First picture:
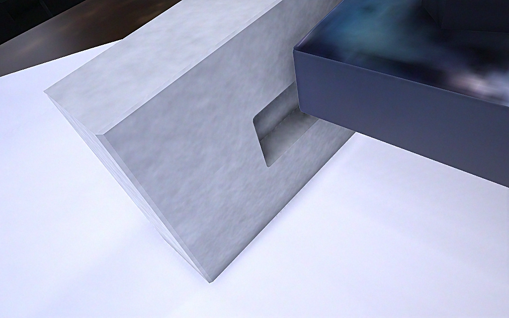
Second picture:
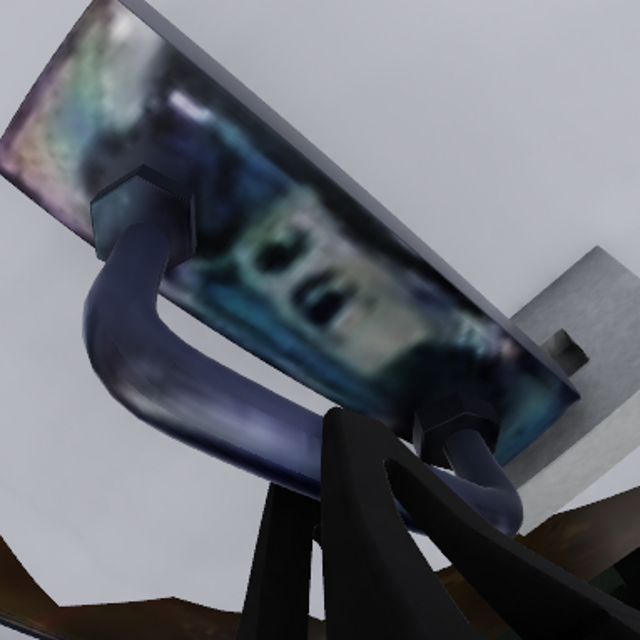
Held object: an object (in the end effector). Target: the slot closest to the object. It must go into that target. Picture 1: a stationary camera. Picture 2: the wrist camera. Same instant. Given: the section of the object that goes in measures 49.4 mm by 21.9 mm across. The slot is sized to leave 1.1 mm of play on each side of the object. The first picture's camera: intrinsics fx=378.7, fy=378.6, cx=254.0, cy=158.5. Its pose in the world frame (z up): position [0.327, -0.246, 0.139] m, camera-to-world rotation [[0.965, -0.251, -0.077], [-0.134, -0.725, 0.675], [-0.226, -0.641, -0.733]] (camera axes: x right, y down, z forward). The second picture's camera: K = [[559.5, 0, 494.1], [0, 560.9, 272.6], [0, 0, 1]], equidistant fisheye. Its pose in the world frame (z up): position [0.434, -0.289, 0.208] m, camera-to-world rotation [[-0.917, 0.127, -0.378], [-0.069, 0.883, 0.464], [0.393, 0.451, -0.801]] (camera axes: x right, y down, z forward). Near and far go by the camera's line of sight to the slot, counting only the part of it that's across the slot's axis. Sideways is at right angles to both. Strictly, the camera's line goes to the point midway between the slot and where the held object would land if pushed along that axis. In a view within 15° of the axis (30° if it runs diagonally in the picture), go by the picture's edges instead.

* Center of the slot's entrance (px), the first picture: (310, 99)
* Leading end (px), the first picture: (336, 38)
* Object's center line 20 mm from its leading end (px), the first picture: (399, 51)
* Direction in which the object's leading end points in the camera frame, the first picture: [-0.78, -0.35, 0.51]
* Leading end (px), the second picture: (524, 422)
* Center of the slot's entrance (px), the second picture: (528, 382)
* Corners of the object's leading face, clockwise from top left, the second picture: (470, 442), (558, 363), (584, 398), (489, 482)
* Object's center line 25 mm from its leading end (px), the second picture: (483, 396)
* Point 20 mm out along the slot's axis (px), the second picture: (503, 357)
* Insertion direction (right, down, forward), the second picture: [0.51, 0.62, 0.60]
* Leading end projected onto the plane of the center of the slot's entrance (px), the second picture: (530, 428)
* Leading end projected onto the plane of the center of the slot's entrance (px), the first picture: (322, 34)
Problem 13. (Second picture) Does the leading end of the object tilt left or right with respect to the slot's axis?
Right
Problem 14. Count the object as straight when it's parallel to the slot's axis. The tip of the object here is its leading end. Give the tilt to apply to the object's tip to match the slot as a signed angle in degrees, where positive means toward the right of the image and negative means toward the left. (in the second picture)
-7°
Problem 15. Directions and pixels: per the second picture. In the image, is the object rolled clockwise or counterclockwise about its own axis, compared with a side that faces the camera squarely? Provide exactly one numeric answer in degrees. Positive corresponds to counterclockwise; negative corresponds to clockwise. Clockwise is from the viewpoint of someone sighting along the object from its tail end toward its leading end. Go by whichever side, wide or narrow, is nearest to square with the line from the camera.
-21
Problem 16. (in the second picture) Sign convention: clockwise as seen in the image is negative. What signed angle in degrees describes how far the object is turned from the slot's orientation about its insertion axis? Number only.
-3
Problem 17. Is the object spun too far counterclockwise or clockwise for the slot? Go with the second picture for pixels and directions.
Clockwise
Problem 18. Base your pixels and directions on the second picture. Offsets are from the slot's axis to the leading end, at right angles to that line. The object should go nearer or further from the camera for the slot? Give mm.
Further, 18.2 mm.
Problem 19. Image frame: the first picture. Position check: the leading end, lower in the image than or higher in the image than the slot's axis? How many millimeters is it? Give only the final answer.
20.8 mm higher
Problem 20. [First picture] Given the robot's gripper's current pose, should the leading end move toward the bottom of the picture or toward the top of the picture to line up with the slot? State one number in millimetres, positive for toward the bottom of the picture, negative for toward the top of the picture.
+20.8
